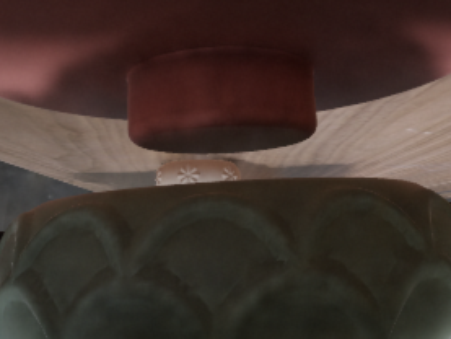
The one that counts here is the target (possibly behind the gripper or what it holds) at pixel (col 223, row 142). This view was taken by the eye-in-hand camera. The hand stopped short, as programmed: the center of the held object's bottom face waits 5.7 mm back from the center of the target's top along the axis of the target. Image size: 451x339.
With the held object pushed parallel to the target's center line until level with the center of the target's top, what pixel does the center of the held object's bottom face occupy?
(226, 158)
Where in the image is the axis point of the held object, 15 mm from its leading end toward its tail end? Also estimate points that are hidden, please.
(234, 314)
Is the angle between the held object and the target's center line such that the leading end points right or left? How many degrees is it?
Left, 1°
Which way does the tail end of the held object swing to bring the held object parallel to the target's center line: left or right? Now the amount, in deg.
Left, 1°
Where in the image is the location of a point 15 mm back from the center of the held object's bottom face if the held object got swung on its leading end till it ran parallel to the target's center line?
(233, 314)
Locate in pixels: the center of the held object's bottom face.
(228, 196)
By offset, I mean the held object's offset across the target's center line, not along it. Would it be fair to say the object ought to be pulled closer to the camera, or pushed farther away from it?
pulled
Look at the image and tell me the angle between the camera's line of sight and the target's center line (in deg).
81°
